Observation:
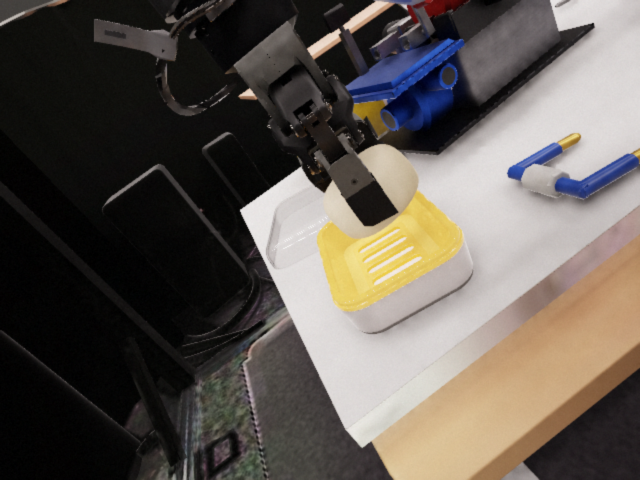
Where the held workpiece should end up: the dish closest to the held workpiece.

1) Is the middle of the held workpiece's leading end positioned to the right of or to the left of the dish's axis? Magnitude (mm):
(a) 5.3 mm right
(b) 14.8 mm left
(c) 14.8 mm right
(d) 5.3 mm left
c
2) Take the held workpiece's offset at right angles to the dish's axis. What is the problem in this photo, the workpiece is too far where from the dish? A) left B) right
B
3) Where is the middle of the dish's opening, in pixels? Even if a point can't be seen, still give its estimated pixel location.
(375, 232)
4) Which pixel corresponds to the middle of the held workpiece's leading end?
(382, 205)
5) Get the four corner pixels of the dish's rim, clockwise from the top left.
(318, 229), (399, 180), (458, 237), (342, 304)
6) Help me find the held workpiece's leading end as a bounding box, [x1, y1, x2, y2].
[349, 172, 420, 240]
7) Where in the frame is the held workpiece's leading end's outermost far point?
(373, 191)
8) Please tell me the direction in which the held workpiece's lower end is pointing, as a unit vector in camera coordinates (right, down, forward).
[0.69, 0.62, 0.37]
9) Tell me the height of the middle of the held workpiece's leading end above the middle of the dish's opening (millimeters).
16.3
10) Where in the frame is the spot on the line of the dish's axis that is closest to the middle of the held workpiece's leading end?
(364, 215)
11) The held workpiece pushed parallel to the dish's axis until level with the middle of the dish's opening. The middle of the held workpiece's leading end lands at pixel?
(392, 222)
